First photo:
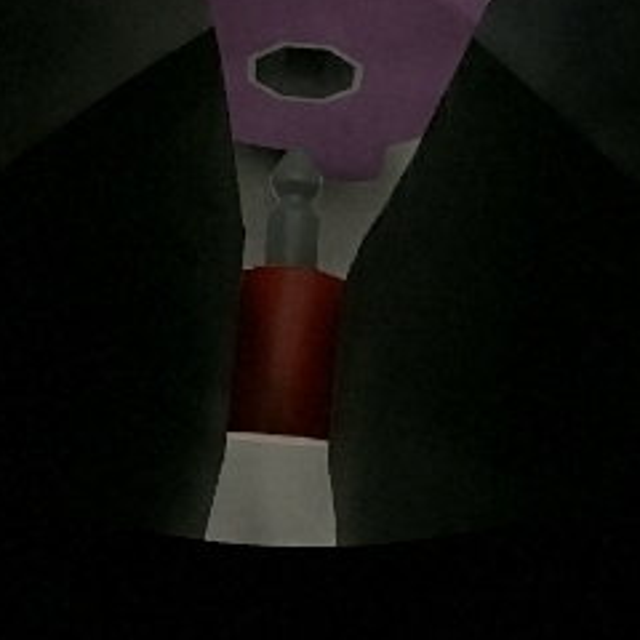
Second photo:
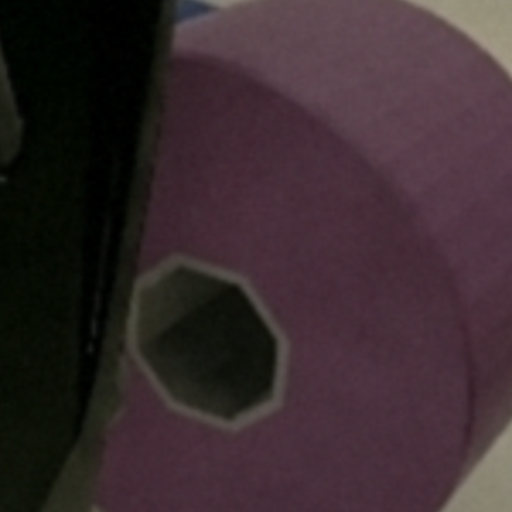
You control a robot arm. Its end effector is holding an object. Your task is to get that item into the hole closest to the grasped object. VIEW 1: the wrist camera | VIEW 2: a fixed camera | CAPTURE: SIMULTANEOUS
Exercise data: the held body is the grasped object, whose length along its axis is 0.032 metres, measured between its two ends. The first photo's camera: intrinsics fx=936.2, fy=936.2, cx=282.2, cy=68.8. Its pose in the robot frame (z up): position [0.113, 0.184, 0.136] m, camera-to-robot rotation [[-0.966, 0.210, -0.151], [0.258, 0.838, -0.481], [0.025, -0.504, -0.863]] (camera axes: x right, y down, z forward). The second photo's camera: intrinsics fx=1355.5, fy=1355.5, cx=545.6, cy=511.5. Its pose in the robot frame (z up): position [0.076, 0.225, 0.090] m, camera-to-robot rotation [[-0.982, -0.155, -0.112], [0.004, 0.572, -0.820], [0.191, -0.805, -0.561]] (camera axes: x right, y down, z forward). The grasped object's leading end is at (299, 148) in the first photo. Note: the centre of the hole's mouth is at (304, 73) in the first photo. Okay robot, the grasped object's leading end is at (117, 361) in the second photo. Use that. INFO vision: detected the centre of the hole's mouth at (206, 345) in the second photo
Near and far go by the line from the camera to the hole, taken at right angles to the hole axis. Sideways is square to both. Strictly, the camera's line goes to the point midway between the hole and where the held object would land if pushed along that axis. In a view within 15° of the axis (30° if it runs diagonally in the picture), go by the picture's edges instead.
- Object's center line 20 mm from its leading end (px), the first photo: (285, 324)
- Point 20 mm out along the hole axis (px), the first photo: (293, 223)
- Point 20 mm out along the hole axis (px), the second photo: (53, 458)
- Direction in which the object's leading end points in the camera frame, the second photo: [0.34, -0.56, 0.76]
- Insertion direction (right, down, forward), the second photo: [0.32, -0.49, 0.81]
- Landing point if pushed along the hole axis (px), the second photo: (208, 298)
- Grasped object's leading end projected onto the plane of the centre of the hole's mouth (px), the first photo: (306, 56)
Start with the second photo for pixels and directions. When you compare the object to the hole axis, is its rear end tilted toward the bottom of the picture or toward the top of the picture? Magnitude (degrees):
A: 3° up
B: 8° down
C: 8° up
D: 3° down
D
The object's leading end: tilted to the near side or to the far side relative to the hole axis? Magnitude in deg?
4° to the near side
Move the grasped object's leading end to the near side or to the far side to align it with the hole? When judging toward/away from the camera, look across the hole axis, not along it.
Far side
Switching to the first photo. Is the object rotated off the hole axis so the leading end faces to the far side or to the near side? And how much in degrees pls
5° to the near side
